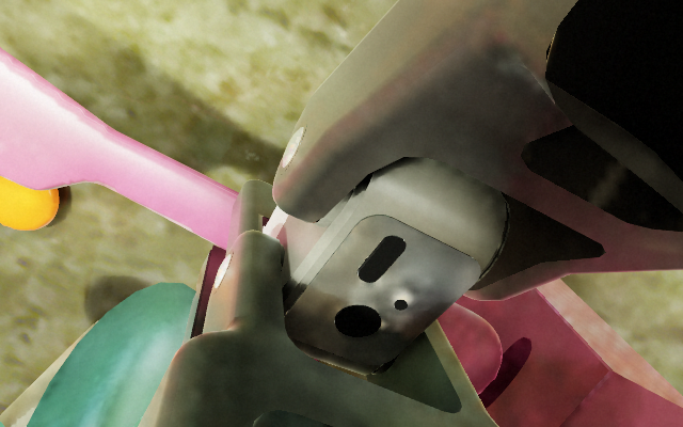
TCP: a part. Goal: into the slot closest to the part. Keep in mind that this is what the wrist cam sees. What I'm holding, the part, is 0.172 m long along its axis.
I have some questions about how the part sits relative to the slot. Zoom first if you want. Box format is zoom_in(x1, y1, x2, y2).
zoom_in(430, 217, 640, 427)
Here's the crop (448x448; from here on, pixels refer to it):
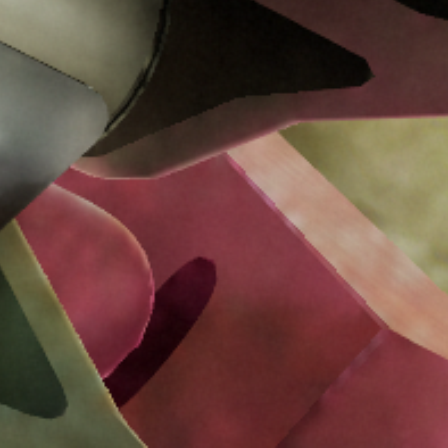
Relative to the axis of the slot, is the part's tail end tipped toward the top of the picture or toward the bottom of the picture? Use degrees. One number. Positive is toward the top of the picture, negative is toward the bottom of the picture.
4
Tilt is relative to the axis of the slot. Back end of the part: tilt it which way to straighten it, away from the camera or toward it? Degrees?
Toward the camera, 7°
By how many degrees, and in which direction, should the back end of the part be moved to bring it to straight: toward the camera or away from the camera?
7°, toward the camera
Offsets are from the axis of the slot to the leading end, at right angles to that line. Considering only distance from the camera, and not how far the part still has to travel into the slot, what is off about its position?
It is too close to the camera
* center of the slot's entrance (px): (151, 336)
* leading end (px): (131, 350)
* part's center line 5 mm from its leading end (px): (94, 328)
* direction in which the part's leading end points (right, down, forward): [0.84, 0.51, 0.18]
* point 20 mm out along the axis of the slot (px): (16, 272)
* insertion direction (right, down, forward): [0.84, 0.45, 0.31]
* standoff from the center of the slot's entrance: 9 mm
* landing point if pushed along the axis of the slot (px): (192, 378)
